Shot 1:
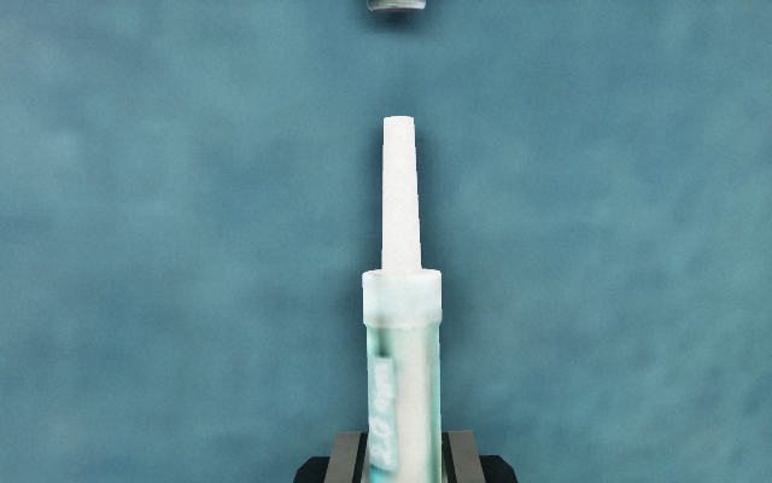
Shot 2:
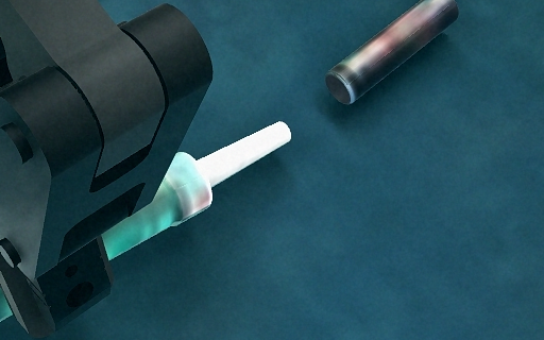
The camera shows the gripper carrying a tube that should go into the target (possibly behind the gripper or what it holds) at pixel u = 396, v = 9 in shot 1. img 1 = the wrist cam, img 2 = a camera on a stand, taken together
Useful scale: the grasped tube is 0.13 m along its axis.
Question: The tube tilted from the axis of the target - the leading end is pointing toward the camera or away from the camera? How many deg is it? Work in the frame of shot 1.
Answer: away, 14°
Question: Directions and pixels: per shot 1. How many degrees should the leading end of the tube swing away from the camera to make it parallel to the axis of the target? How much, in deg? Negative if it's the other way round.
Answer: -14
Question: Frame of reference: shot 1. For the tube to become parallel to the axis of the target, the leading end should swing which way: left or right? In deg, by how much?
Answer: 0°
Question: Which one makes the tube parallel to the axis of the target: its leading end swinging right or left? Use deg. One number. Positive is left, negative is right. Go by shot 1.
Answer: 0
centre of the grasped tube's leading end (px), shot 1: [398, 118]
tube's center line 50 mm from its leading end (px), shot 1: [403, 365]
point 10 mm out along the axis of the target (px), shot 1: [396, 64]
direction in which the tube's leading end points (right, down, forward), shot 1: [-0.02, -1.00, -0.05]
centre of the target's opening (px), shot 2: [337, 89]
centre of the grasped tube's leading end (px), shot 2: [283, 131]
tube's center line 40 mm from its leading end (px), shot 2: [163, 196]
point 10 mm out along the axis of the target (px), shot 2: [311, 109]
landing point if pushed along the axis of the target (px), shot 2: [338, 89]
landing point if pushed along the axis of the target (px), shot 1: [397, 9]
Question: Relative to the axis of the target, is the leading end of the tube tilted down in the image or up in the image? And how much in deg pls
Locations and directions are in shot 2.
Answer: down, 8°
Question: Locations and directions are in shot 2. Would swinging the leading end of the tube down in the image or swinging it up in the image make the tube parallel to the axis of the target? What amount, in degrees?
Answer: up, 8°
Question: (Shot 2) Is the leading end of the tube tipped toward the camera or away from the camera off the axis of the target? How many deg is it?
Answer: away, 12°
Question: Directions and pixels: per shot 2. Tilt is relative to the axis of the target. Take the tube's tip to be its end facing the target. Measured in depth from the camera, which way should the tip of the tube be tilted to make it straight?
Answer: Toward the camera
